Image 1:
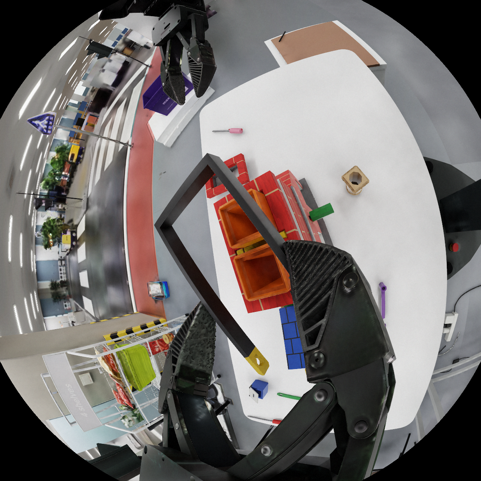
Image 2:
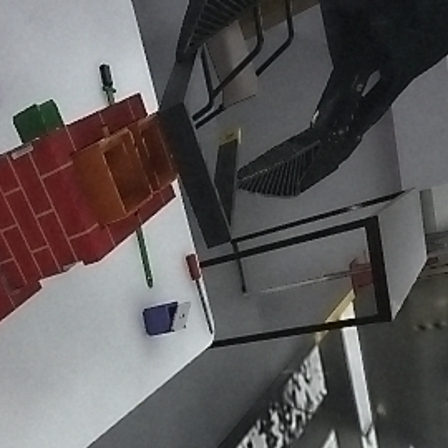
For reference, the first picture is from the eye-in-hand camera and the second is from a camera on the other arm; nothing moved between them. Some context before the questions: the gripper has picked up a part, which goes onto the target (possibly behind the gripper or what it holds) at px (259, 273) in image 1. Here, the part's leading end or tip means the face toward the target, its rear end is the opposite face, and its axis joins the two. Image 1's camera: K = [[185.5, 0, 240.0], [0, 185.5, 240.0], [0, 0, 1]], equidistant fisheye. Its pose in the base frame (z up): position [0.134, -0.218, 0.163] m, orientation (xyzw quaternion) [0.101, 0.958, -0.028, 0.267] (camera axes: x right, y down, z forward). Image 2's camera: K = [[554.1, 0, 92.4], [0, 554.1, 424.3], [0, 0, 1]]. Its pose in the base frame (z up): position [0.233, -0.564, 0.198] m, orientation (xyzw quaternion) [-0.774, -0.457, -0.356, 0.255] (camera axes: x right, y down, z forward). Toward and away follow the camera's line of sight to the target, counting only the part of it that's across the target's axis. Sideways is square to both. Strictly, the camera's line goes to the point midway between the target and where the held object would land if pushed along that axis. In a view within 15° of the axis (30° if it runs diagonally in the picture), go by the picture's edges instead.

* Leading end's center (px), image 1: [246, 277]
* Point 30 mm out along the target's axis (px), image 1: [240, 280]
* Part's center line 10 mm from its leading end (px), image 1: [239, 282]
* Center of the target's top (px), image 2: [161, 149]
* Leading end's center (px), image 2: [196, 129]
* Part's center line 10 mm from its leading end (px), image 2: [212, 122]
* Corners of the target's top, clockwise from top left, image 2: [135, 122], [162, 107], [184, 173], [160, 192]
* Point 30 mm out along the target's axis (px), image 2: [204, 130]
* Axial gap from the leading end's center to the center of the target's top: 26 mm
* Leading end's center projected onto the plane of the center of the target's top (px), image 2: [160, 145]
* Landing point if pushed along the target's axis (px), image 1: [261, 271]
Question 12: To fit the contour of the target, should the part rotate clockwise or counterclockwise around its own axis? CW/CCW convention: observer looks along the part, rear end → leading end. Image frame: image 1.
Clockwise
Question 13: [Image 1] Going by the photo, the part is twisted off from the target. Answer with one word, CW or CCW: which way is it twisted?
CCW
